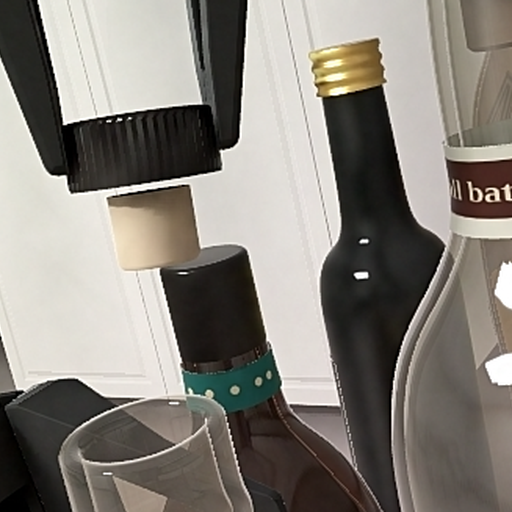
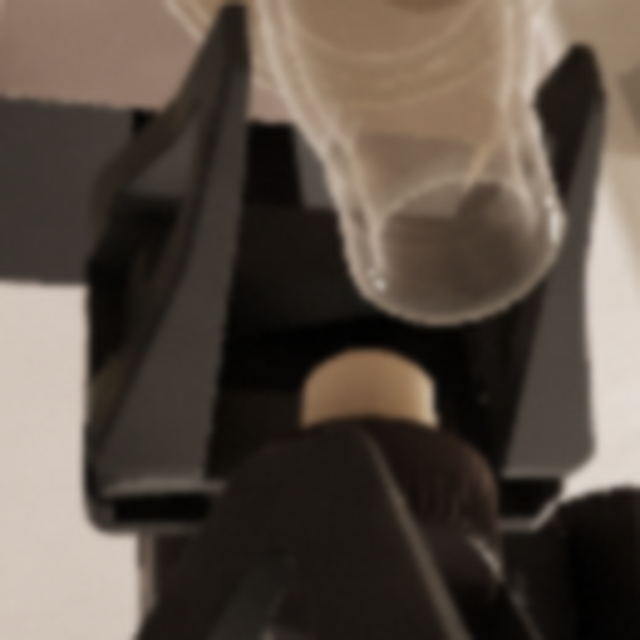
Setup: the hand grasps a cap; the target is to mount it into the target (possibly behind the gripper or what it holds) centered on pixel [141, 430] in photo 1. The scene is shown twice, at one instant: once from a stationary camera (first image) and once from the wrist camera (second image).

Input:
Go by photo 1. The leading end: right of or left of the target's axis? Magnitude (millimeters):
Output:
right, 10.5 mm

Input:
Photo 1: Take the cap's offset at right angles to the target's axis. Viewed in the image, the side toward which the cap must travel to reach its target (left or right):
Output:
Left

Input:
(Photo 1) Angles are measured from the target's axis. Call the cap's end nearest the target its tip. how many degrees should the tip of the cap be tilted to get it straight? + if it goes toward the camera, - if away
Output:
-5.8°

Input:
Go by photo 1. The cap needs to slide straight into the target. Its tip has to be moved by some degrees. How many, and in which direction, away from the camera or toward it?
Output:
5.8 degrees, away from the camera.

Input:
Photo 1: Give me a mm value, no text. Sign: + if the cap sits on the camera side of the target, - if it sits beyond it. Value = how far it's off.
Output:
-12.0

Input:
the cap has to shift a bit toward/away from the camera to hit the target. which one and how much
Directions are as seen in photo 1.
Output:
toward, 12.0 mm

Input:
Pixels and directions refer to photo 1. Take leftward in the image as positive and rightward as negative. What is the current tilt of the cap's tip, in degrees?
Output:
4.6°

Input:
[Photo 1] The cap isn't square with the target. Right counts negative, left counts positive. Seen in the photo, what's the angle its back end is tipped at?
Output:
-4.6°
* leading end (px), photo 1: (160,263)
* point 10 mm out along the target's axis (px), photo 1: (128,377)
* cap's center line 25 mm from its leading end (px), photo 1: (138,128)
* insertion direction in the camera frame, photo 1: [0.21, 0.95, 0.22]
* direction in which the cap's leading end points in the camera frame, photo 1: [0.15, 0.98, 0.11]
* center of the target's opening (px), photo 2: (457,248)
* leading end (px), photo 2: (368,390)
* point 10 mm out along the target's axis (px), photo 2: (471,300)
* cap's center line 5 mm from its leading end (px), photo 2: (368,422)
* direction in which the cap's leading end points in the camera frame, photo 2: [-0.04, -0.82, 0.58]
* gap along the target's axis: 25.8 mm
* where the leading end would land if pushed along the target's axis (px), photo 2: (342,241)
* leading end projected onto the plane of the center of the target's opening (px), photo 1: (191,391)

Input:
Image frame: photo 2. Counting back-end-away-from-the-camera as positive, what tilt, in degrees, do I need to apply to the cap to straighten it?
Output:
2.2 degrees
